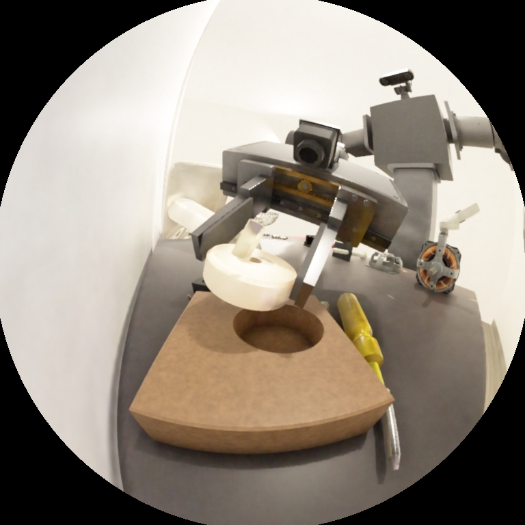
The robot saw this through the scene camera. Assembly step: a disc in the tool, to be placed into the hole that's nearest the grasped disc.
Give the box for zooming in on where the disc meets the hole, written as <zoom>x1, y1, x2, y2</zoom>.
<zoom>120, 110, 400, 390</zoom>
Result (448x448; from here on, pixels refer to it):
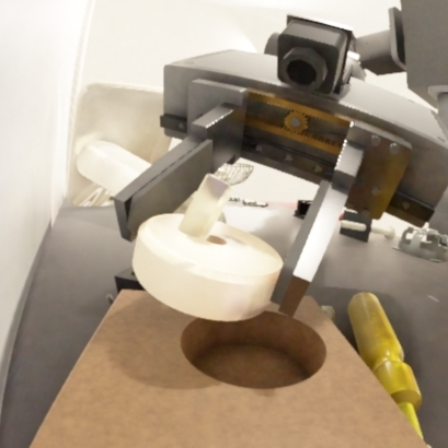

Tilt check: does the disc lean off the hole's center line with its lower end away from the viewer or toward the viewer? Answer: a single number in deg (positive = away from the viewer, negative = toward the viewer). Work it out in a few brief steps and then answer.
If it were straight, the disc would be seen about 69° from end-on
It's seen about 63° from end-on
Its top leans 69 - 63 = 6° toward the viewer, so its lower end points away from the viewer
Answer: 6

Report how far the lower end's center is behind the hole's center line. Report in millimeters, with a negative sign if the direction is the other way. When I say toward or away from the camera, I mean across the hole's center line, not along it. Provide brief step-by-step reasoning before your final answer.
Lower end at (203, 278), hole at (254, 340)
Gap along the axis ≈ 16.4 mm
Pushed straight in, it lands at (201, 328)
Its miss has a component of 8.5 px away from the viewer
Scale that way ≈ 1.72 px/mm
Offset = 8.5 / 1.72 = 4.9 mm
Answer: 4.9

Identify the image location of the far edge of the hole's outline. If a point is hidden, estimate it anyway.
(251, 308)

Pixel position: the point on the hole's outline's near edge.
(257, 389)

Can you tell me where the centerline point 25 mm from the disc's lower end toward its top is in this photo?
(228, 194)

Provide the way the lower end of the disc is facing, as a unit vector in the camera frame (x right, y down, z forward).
[-0.29, 0.90, 0.32]

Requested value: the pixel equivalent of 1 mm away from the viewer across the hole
1.8

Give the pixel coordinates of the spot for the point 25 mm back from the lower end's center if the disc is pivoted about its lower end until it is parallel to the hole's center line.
(207, 190)

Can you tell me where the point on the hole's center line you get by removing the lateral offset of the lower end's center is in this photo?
(260, 289)

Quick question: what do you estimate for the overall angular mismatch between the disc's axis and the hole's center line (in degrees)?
14°
